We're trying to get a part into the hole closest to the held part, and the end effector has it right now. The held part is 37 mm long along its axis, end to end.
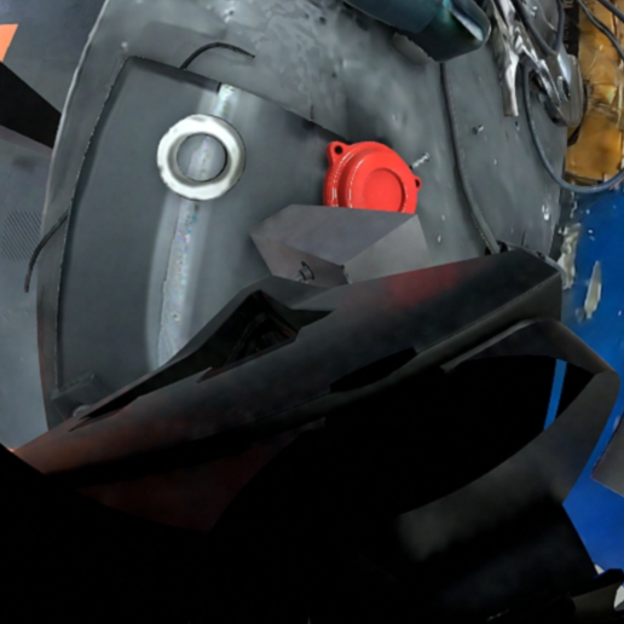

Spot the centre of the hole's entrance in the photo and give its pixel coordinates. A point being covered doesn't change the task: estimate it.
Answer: (307, 270)

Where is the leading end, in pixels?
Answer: (309, 271)

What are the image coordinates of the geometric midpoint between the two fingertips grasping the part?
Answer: (266, 300)

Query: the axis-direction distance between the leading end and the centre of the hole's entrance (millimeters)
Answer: 2 mm

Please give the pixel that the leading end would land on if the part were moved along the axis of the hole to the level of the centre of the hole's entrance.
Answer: (314, 268)

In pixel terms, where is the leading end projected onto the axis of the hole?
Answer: (303, 273)

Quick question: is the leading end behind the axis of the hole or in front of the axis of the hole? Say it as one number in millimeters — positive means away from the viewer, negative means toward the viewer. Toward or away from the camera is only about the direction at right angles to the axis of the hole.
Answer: -8

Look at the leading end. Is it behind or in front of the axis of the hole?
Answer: in front

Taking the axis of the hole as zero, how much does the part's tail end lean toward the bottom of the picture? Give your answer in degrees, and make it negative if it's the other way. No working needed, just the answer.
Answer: 0
